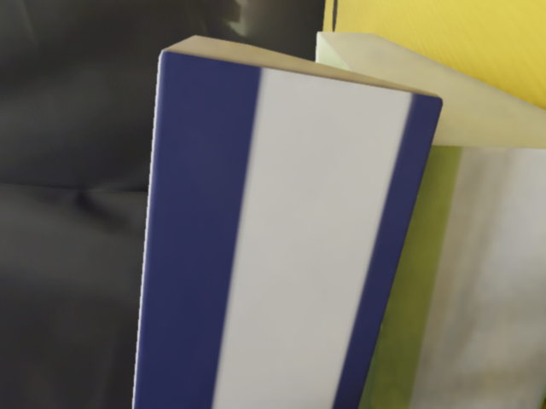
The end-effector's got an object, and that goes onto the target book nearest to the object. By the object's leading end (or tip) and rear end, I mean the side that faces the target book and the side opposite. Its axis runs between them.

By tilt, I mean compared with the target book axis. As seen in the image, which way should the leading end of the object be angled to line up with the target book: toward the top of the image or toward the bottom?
top
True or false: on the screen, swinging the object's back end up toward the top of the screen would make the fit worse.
True
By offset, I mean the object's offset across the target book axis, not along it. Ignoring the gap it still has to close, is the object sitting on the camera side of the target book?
Yes
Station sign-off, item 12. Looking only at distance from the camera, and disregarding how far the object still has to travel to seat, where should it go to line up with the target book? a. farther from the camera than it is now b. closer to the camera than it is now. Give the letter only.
a
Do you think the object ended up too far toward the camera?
Yes
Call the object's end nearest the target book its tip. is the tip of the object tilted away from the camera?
yes
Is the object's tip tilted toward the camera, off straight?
No.
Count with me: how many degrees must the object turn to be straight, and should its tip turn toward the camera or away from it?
12.2 degrees, toward the camera.
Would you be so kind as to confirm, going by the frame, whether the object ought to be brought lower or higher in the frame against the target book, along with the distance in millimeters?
Higher, 13.4 mm
